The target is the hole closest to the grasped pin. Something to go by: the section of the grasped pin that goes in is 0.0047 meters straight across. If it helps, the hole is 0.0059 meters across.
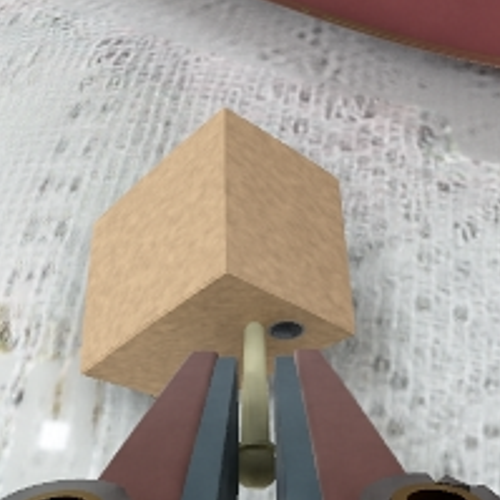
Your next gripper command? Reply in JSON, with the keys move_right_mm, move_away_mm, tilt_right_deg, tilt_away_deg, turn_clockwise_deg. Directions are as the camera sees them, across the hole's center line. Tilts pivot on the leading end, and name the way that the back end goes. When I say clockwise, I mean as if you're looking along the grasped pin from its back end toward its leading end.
{"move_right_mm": 5.6, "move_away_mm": 2.7, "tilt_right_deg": 1, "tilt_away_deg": 1, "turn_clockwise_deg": 0}
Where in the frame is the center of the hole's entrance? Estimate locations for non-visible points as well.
(286, 330)
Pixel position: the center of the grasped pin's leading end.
(254, 325)
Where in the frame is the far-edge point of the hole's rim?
(286, 338)
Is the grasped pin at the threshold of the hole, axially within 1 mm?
Yes
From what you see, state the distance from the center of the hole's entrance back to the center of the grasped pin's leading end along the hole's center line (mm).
0
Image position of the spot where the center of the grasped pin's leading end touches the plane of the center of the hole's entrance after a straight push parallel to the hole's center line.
(254, 324)
